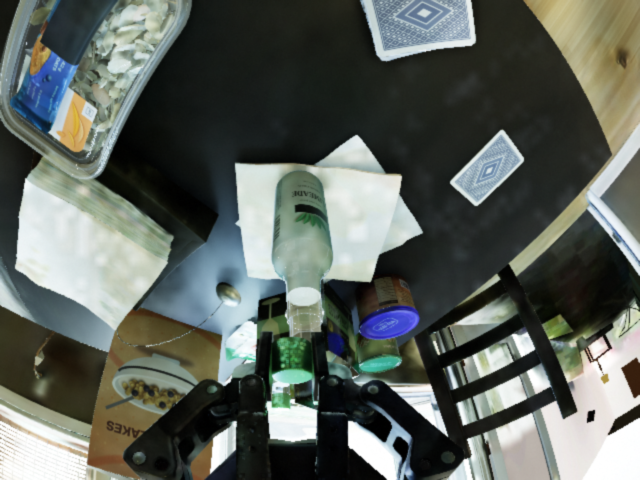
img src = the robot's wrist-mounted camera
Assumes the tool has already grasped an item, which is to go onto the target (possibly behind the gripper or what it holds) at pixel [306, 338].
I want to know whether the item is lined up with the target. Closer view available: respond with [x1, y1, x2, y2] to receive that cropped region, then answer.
[240, 330, 350, 440]
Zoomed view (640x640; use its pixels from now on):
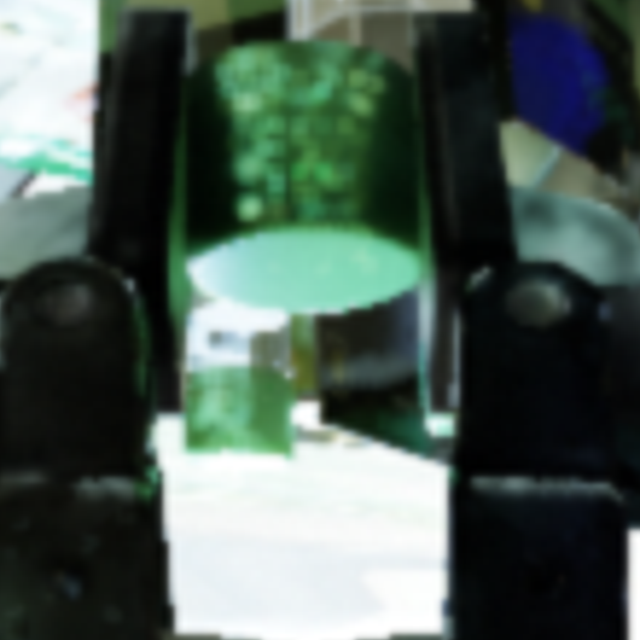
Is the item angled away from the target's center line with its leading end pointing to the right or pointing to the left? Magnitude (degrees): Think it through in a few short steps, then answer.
Leading end at (298, 98)
10 mm back along its center line: (301, 185)
If it were straight, that would be at (300, 187)
The difference has a component of 0.8 px to the right
At about 10.09 px/mm, that's 0.8 / 10.09 = 0.1 mm
Its back end leans asin(0.1 / 10) = 1° that way, so its leading end points to the left
Answer: 1° left
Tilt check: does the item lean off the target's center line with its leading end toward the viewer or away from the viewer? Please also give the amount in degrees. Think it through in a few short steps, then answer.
If it were straight, the item would be seen about 65° from end-on
It's seen about 61° from end-on
Its back end leans 65 - 61 = 4° toward the viewer, so its leading end points away from the viewer
Answer: 4° away
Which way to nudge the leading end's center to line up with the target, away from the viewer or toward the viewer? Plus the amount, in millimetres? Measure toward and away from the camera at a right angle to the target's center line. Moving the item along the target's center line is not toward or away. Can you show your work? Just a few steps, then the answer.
Leading end at (298, 98), target at (386, 47)
Gap along the axis ≈ 7.7 mm
Pushed straight on, it lands at (297, 32)
Its miss has a component of 17.0 px toward the viewer
Scale that way ≈ 4.17 px/mm
Offset = 17.0 / 4.17 = 4.1 mm
Answer: 4.1 mm away
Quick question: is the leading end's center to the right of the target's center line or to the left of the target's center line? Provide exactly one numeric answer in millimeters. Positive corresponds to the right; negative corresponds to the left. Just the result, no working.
-9.3
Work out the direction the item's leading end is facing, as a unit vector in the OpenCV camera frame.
[-0.08, -0.65, 0.76]
